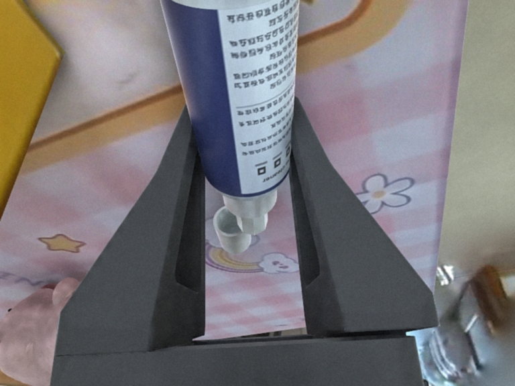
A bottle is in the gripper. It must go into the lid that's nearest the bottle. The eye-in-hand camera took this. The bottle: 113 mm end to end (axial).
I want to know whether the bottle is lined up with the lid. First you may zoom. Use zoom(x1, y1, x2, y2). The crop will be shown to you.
zoom(170, 130, 330, 290)
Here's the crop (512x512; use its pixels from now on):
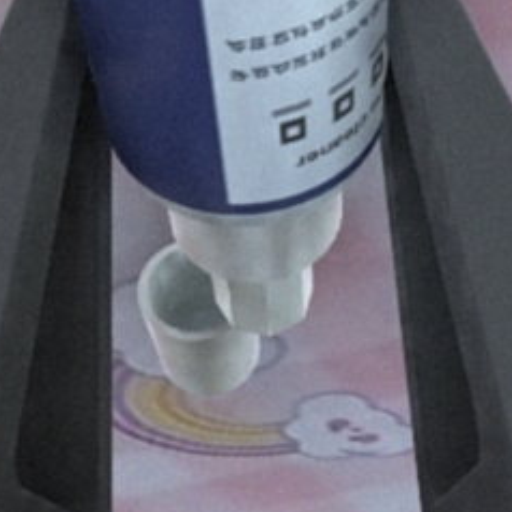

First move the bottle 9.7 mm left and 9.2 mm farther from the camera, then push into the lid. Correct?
Yes. It's already straight, so go ahead.

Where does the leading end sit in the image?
(264, 294)

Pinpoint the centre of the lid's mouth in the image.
(196, 287)

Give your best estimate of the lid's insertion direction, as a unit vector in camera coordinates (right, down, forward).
[0.04, 0.56, 0.83]

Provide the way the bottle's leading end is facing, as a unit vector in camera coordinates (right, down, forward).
[0.04, 0.58, 0.82]

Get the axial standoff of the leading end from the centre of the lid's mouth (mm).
10.7 mm

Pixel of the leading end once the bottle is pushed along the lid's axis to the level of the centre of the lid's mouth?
(268, 329)

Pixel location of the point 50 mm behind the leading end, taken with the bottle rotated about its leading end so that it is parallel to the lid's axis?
(239, 67)
